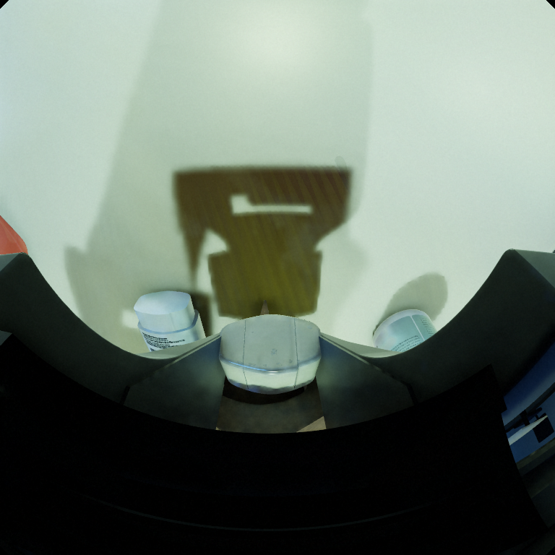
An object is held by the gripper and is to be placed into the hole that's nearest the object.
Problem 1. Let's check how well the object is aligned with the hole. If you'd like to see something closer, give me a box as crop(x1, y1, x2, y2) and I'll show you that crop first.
crop(130, 260, 350, 480)
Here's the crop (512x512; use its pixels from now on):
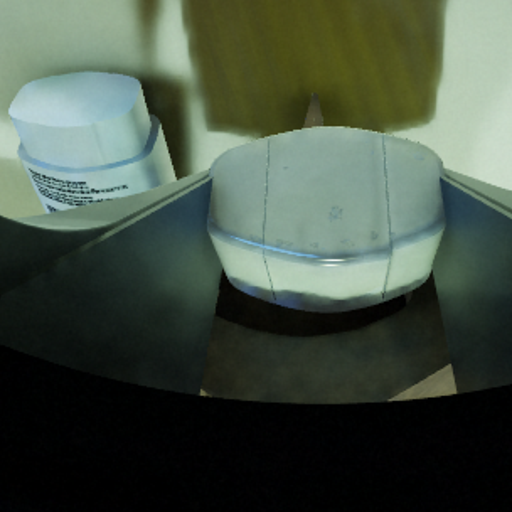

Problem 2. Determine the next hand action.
Swing the object's rear end 13° farther from the camera, pivoting on its leading end. Move the object 5 mm left and 3 mm closer to the camera. Then push it straight in.
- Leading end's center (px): (328, 247)
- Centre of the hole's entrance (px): (305, 275)
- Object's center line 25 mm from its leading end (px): (325, 192)
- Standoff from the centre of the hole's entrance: 5 mm
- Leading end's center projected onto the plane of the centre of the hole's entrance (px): (329, 260)
